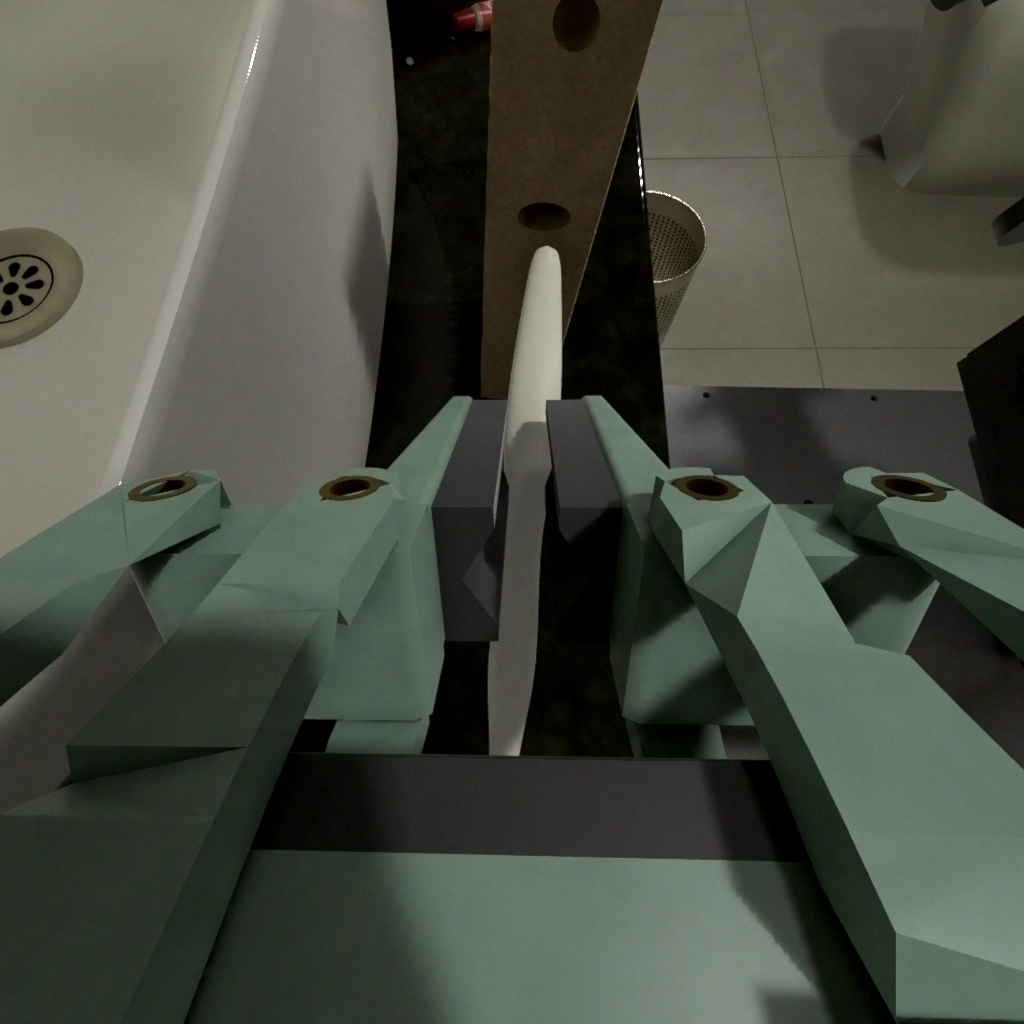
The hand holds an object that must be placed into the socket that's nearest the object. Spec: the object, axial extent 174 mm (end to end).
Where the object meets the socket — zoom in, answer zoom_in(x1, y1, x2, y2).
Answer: zoom_in(360, 180, 670, 490)
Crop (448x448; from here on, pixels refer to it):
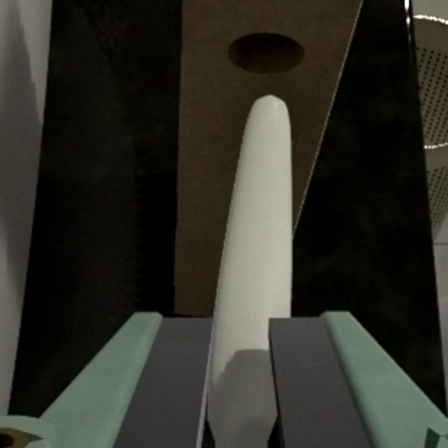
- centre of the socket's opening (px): (265, 53)
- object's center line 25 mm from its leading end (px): (259, 225)
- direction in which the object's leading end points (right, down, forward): [0.09, -0.98, 0.20]
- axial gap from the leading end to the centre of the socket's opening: 11.6 mm
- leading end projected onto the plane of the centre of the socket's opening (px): (274, 46)
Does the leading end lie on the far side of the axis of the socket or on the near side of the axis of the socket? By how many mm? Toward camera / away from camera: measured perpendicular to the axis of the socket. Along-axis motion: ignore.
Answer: 1.6 mm to the near side
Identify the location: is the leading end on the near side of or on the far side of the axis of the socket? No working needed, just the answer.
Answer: near side
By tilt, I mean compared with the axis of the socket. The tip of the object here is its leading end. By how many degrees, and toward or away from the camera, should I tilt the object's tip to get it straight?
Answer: 5 degrees, away from the camera.
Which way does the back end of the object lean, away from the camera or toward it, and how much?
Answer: Away from the camera, 5 degrees.
